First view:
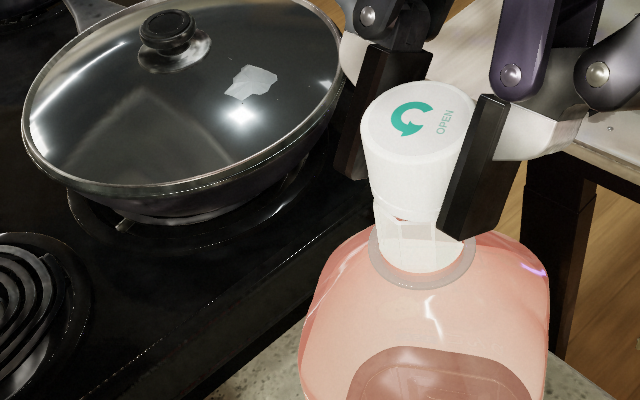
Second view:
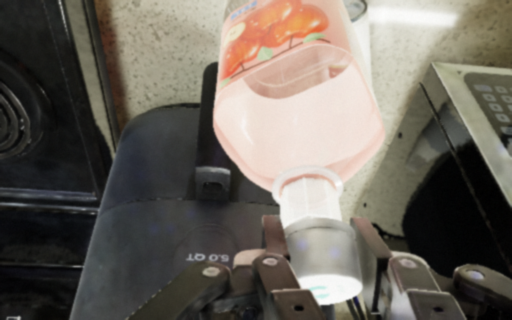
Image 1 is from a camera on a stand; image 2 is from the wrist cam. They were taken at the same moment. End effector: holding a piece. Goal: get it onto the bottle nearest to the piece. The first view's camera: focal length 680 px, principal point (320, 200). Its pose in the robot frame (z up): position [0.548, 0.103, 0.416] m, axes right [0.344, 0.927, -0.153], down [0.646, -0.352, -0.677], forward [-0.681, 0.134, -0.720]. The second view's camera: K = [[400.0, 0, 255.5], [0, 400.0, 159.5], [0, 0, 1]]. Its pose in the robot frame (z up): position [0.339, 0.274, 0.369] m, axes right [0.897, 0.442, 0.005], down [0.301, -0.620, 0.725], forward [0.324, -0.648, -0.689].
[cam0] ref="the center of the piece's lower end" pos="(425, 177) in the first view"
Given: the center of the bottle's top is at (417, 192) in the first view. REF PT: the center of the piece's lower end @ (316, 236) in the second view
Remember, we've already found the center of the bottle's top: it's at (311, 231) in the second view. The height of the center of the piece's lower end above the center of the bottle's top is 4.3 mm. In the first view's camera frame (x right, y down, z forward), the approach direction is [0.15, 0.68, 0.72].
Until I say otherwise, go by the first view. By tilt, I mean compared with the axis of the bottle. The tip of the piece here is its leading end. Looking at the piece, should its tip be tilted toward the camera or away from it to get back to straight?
toward
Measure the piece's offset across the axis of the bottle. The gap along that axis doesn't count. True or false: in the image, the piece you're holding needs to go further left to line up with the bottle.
True
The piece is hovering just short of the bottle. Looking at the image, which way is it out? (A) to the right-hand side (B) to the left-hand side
A
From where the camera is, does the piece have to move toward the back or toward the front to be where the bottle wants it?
front
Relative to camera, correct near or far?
Near
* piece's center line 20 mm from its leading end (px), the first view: (419, 126)
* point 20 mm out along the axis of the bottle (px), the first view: (413, 139)
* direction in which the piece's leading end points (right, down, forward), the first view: [0.20, 0.63, 0.75]
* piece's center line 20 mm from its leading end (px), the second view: (321, 283)
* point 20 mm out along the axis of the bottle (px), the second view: (317, 275)
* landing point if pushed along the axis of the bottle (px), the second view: (315, 228)
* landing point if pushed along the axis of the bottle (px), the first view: (426, 188)
